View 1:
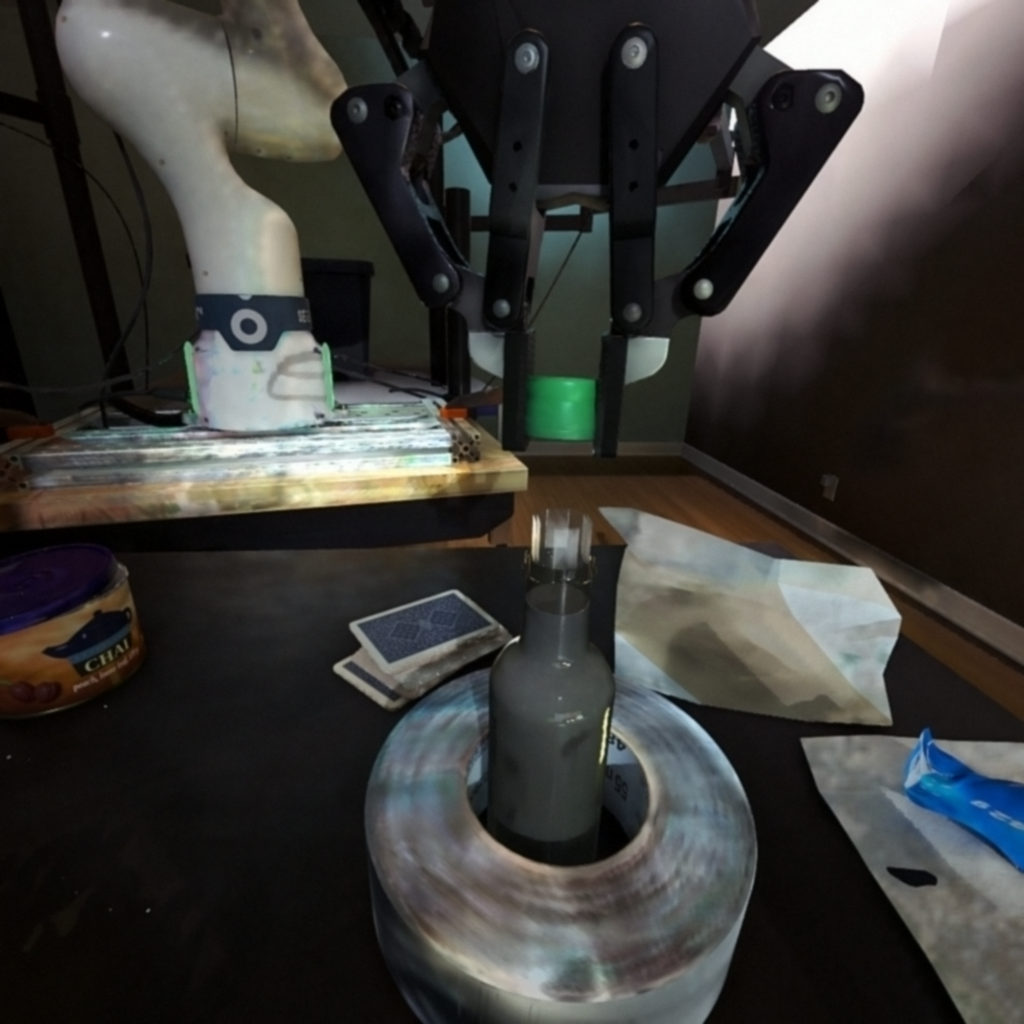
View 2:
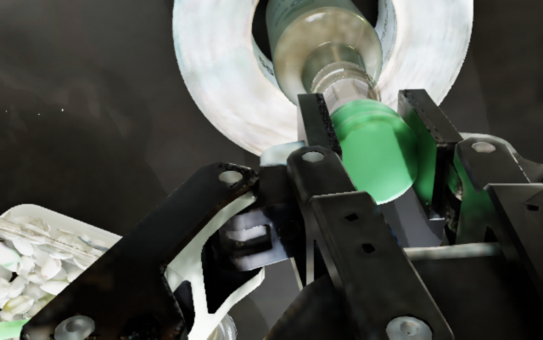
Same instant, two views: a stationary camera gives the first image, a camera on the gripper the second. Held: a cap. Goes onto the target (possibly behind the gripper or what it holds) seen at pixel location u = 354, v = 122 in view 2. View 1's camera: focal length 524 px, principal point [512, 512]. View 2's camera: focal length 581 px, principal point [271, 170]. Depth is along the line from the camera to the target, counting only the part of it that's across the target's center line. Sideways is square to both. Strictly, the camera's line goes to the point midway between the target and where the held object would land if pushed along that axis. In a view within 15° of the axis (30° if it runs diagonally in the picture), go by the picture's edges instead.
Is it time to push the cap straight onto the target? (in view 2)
Not yet. Tilt the cap's tail end 3 degrees to the left and 6 degrees away from the viewer, pivoting on its leading end. Shift the cap 6.6 mm away from the viewer. Then guide it straight on.
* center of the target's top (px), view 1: [562, 518]
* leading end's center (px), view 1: [559, 435]
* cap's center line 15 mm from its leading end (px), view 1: [563, 389]
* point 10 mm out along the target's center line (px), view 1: [564, 490]
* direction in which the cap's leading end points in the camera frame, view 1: [-0.05, 0.97, 0.25]
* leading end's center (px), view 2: [361, 140]
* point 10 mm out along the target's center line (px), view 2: [360, 134]
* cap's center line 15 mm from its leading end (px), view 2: [372, 158]
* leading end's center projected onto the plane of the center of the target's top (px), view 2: [346, 106]
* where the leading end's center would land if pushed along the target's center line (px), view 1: [555, 511]

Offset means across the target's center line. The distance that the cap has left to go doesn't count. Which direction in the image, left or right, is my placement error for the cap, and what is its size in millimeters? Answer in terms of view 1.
Left, 2.6 mm

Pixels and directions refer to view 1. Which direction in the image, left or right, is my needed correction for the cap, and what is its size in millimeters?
Right, 2.6 mm

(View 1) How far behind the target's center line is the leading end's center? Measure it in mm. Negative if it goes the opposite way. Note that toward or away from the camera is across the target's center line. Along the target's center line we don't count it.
6.1

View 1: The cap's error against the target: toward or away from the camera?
Away
